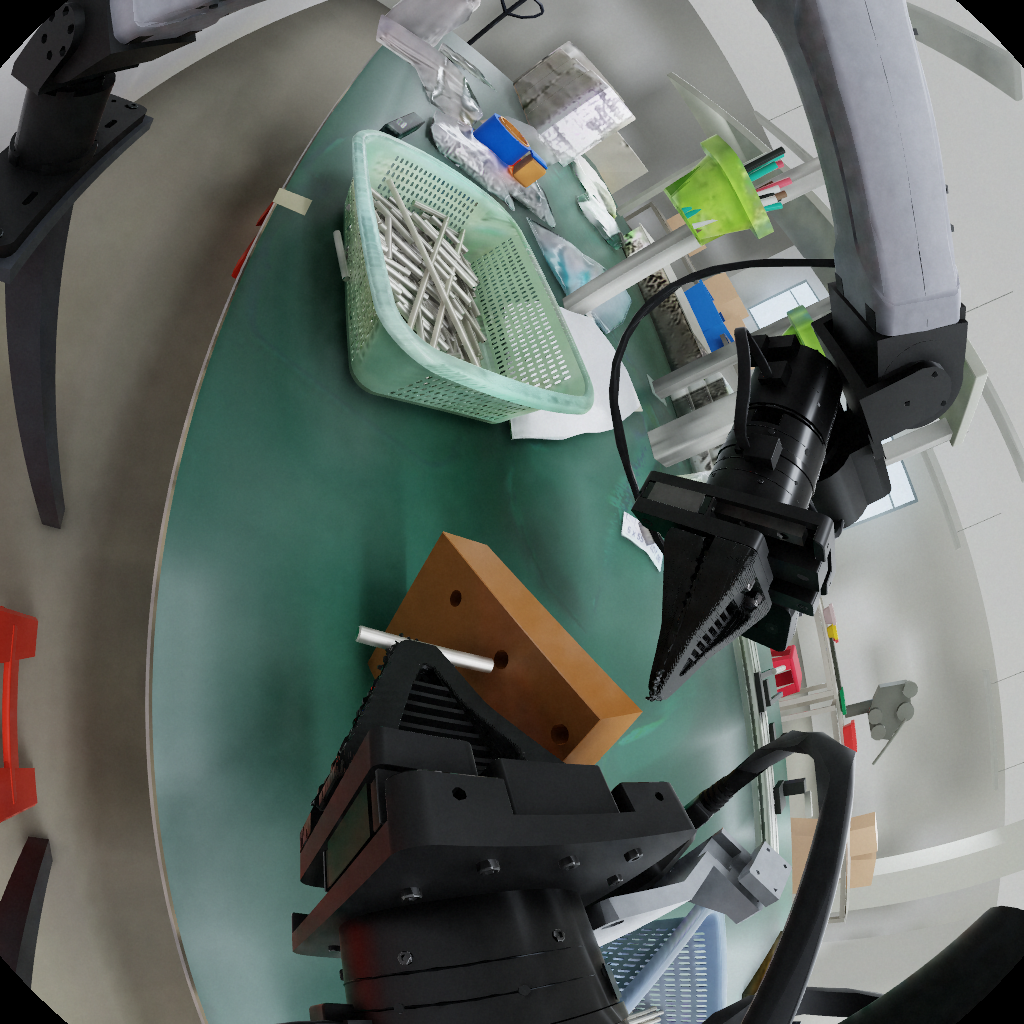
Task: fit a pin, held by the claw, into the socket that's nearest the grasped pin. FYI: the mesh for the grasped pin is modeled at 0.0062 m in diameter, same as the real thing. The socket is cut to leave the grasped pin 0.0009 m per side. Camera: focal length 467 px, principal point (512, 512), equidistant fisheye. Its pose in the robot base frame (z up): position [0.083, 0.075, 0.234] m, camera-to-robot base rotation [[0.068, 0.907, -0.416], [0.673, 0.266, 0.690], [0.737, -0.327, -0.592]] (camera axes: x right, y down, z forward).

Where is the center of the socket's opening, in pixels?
(501, 659)

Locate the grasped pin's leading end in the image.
(490, 665)

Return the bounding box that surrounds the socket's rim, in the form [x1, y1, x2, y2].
[494, 649, 508, 669]

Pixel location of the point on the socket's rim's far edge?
(493, 659)

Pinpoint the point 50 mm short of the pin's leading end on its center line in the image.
(370, 636)

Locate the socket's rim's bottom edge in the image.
(500, 669)

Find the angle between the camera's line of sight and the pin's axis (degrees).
61.4 degrees

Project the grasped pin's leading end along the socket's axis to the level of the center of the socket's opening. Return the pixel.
(497, 666)

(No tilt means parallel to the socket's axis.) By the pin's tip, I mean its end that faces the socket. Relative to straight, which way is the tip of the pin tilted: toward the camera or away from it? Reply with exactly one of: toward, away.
toward

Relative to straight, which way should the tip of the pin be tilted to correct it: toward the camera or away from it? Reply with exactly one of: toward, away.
away

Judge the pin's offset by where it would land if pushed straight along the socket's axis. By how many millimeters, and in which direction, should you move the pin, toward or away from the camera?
1.9 mm toward the camera

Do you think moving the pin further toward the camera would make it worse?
No

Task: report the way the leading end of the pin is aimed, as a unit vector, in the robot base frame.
[0.18, 0.95, 0.25]

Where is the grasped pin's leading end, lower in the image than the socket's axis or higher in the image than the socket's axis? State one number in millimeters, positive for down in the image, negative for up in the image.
2.8

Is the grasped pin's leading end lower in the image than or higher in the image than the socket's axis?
Lower

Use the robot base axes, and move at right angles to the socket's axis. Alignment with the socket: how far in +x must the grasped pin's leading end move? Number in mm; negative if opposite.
-2.5

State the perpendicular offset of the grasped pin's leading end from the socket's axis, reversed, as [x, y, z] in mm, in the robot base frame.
[-2.5, 0.0, 2.3]

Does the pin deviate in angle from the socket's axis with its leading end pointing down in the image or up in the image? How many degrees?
Down, 8.0 degrees

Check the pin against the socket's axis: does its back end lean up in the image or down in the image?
Up

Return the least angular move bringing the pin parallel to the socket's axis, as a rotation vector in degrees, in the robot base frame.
[-15, 0, 11]
